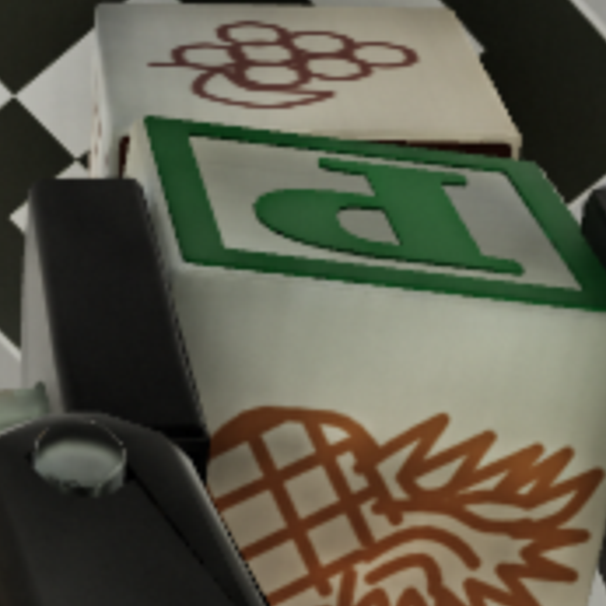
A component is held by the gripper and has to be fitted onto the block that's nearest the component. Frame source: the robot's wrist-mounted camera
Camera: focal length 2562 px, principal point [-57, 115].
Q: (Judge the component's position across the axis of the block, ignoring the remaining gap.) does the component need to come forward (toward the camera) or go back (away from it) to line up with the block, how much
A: back, 0.6 mm
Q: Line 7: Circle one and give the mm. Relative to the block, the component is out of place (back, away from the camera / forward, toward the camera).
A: Forward, toward the camera, 0.6 mm
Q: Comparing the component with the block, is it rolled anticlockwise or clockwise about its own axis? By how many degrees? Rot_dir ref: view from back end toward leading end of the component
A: Clockwise, 7°
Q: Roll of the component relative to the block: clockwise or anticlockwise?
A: Clockwise
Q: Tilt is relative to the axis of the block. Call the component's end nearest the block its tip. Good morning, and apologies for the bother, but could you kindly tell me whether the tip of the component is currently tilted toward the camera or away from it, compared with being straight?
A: Away
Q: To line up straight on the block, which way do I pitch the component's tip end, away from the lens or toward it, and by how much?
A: Toward the lens, 2°
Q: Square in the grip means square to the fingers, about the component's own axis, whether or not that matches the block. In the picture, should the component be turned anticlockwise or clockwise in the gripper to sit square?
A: anticlockwise
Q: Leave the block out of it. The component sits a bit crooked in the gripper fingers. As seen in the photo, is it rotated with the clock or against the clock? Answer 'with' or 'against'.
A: with
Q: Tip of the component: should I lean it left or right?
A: Right.
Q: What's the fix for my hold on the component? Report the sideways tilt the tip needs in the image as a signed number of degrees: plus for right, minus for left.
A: 2°
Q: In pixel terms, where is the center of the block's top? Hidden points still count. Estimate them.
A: [304, 318]
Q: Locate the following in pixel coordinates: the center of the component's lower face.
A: [303, 326]
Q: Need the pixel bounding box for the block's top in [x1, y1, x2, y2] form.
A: [94, 126, 526, 501]
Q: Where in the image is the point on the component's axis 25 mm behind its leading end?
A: [360, 478]
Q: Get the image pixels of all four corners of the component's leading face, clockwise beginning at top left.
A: [133, 110], [542, 159], [464, 530], [73, 486]
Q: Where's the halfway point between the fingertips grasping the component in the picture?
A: [349, 314]
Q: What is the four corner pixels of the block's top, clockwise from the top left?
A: [108, 126], [526, 134], [489, 501], [94, 493]
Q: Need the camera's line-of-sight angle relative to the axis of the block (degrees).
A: 26°
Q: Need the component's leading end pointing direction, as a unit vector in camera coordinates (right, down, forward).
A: [-0.01, -0.31, 0.95]
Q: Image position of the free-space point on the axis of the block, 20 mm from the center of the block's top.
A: [338, 448]
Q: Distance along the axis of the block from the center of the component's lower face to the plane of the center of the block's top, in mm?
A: 2.3 mm
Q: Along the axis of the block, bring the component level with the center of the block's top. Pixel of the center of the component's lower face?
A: [299, 312]
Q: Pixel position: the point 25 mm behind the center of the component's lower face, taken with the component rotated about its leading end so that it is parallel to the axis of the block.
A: [348, 496]
